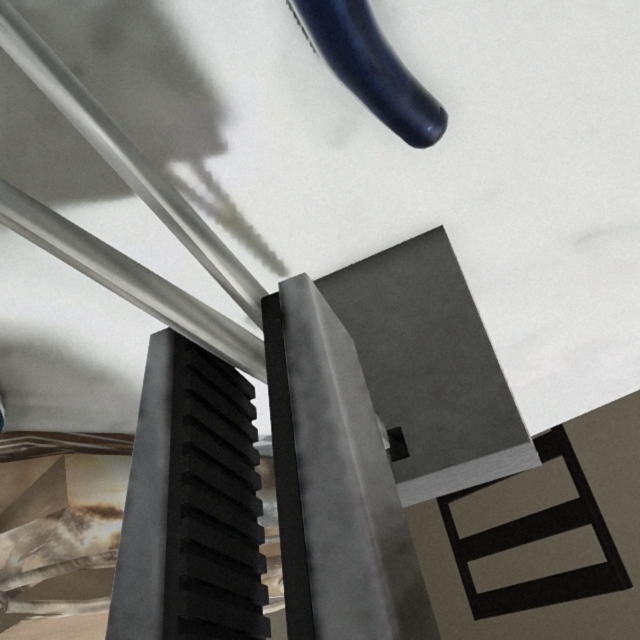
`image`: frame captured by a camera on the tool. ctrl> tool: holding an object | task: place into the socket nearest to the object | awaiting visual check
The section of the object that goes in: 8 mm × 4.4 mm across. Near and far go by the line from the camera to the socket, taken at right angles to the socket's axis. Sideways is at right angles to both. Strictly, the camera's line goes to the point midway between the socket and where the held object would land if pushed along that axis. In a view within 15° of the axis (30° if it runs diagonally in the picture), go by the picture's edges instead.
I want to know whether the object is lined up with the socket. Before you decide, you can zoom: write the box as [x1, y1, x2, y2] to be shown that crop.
[340, 410, 440, 510]
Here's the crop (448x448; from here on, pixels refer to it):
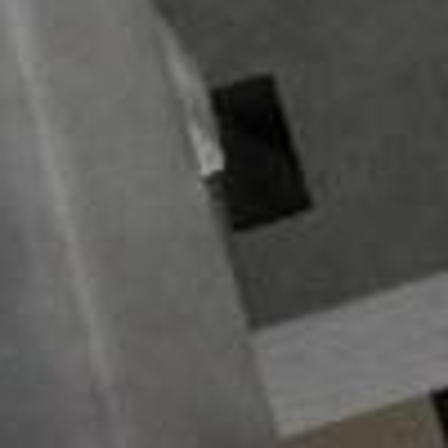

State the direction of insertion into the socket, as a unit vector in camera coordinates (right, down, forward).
[0.40, 0.35, 0.85]

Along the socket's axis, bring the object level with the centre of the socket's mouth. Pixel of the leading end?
(251, 159)

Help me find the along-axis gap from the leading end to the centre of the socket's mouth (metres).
0.012

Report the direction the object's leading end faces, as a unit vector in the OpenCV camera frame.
[0.41, 0.42, 0.81]

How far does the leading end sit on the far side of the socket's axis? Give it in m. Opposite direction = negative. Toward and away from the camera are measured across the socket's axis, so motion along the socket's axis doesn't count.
0.000

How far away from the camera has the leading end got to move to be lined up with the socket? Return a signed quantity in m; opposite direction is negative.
0.000

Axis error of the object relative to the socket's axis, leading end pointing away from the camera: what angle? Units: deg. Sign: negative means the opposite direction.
-3

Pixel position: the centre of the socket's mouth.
(251, 152)

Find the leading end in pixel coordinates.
(191, 123)

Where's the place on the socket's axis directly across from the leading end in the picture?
(192, 116)

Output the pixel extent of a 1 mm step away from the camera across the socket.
15.9
